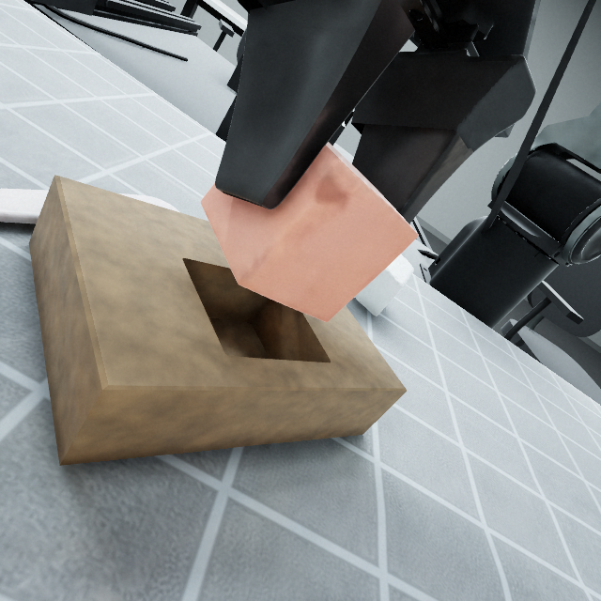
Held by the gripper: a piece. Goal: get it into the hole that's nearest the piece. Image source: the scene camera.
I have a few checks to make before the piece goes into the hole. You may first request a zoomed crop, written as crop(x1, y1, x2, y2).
crop(80, 30, 410, 360)
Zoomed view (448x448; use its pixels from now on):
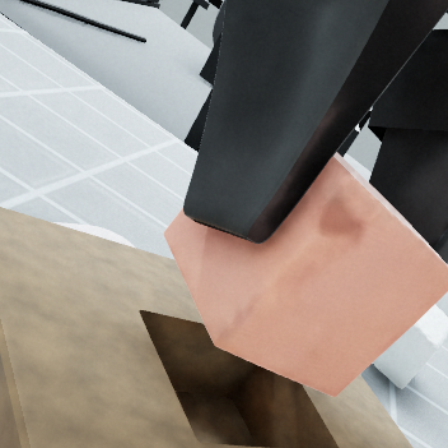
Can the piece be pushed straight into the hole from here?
No. Swing the piece's back end 8.0° left and 6.1° towards the camera, pivoting on its lower end. Turn it 2.8° counterclockwise, as seen from its back end. Move the piece 6.1 mm right and 0.9 mm towards the camera. Then slide it straight in.
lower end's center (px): (250, 318)
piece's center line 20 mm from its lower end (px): (316, 247)
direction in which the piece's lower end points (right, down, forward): [-0.67, 0.67, 0.31]
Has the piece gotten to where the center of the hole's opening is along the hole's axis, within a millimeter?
no
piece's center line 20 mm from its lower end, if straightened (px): (304, 239)
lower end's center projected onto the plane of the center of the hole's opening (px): (220, 363)
